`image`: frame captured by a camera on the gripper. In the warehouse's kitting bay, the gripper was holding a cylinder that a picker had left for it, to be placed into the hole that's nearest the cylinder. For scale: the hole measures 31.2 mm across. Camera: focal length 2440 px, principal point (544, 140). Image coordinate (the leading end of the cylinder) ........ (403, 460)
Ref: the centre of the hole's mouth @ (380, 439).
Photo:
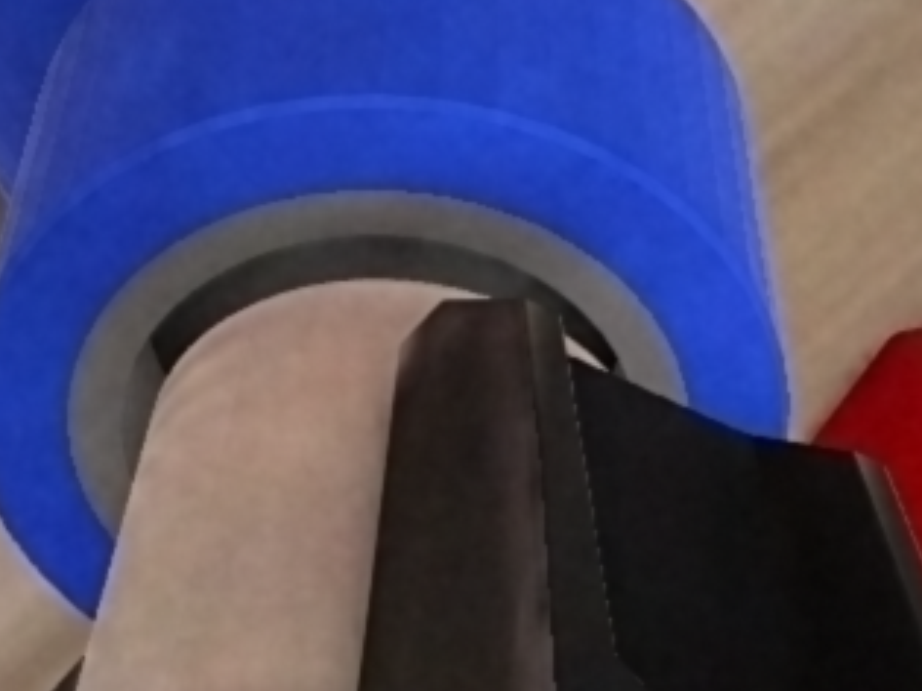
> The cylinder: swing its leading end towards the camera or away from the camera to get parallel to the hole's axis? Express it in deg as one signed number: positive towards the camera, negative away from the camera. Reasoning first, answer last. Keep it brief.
Leading end at (403, 460)
10 mm back along its center line: (381, 595)
If it were straight, that would be at (398, 588)
The difference has a component of 9.1 px away from the camera
At about 13.24 px/mm, that's 9.1 / 13.24 = 0.7 mm
Its rear end leans asin(0.7 / 10) = 4° that way, so its leading end points towards the camera
=> -4
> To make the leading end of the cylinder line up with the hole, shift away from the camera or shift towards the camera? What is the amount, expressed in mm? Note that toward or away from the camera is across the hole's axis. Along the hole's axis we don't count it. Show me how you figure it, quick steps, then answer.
Leading end at (403, 460), hole at (380, 439)
Gap along the axis ≈ 7.4 mm
Pushed straight in, it lands at (407, 375)
Its miss has a component of 65.6 px towards the camera
Scale that way ≈ 12.56 px/mm
Offset = 65.6 / 12.56 = 5.2 mm
=> Away, 5.2 mm
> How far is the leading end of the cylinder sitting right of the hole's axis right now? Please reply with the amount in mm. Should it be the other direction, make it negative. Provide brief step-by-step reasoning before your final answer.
Leading end at (403, 460), hole at (380, 439)
Gap along the axis ≈ 7.4 mm
Pushed straight in, it lands at (407, 375)
Its miss has a component of 24.0 px right
Scale that way ≈ 16.69 px/mm
Offset = 24.0 / 16.69 = 1.4 mm
=> 1.4
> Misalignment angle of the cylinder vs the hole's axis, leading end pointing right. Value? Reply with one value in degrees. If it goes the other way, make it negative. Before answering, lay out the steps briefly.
Leading end at (403, 460)
10 mm back along its center line: (381, 595)
If it were straight, that would be at (398, 588)
The difference has a component of 16.2 px left
At about 18.66 px/mm, that's 16.2 / 18.66 = 0.9 mm
Its rear end leans asin(0.9 / 10) = 5° that way, so its leading end points right
=> 5
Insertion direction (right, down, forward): [-0.02, -0.58, 0.82]
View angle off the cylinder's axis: 47°
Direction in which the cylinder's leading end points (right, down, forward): [0.07, -0.63, 0.78]
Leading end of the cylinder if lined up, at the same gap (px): (375, 525)
